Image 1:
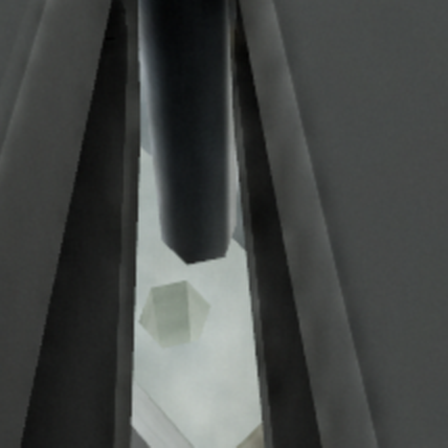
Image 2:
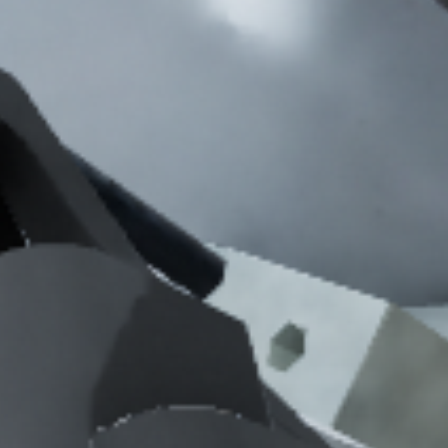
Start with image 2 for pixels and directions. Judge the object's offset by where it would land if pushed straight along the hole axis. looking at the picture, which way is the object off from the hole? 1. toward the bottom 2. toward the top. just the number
2
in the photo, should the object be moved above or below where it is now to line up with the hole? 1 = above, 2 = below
2
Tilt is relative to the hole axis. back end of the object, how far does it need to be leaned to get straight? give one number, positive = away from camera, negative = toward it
-6.1°
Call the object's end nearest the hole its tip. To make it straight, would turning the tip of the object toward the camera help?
No
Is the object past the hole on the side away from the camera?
No
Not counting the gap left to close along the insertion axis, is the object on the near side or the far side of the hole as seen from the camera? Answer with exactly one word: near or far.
near
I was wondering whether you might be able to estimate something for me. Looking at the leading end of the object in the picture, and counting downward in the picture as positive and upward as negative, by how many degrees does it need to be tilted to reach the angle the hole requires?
-3.3°
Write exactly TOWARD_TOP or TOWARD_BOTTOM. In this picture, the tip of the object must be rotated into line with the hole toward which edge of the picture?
TOWARD_TOP
